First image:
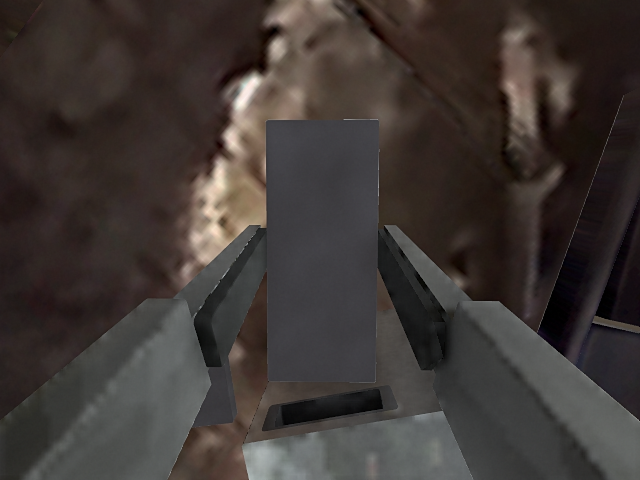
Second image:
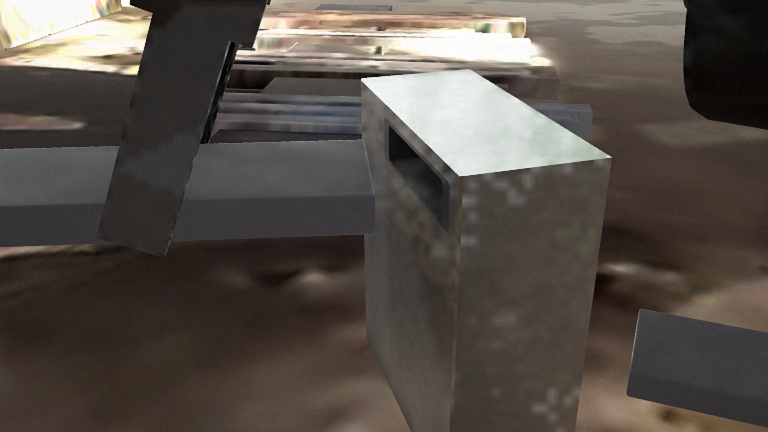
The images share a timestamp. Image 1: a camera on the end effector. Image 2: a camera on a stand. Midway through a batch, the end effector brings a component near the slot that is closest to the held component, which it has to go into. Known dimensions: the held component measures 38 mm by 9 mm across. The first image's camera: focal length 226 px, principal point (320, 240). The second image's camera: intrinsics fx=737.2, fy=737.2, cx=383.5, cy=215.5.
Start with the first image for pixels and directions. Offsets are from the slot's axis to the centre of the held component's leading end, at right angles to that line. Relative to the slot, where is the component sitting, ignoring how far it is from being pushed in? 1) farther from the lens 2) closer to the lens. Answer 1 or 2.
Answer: 1
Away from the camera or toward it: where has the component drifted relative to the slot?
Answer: Away from it
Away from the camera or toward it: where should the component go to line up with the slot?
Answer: Toward it
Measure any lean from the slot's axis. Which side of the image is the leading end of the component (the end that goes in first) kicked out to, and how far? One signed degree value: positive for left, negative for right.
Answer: 12°
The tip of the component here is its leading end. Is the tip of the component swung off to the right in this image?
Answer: No.
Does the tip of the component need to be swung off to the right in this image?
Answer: Yes.
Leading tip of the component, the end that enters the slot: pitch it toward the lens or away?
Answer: Toward the lens
